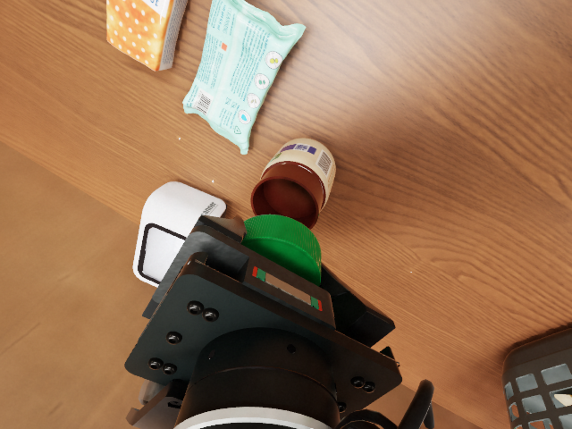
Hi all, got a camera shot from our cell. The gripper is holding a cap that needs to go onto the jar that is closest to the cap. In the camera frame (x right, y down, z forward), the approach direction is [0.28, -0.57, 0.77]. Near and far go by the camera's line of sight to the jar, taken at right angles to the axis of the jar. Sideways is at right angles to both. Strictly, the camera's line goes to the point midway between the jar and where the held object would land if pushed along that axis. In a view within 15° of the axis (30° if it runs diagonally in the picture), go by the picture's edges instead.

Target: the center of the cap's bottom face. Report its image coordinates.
(274, 253)
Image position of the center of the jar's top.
(283, 208)
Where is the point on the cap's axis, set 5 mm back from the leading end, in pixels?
(273, 257)
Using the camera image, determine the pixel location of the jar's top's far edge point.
(272, 231)
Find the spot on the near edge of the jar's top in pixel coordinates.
(296, 180)
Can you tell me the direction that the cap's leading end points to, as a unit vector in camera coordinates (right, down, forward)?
[0.10, -0.54, 0.84]
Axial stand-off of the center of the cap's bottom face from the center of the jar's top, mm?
40.1 mm
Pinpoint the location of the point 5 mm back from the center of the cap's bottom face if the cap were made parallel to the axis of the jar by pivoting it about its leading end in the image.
(272, 257)
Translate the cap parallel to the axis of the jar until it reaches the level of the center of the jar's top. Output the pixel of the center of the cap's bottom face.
(289, 220)
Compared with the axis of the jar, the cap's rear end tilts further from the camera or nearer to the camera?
nearer
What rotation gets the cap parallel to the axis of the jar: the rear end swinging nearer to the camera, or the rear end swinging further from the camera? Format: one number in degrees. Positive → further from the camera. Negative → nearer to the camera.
7
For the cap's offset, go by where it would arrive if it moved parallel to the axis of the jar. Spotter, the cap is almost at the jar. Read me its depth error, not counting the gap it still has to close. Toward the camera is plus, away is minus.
-9.4 mm
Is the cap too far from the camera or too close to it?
Too far from the camera, by 9.4 mm.
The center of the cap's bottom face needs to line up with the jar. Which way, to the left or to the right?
left
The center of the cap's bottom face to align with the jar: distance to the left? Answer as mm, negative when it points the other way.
8.8
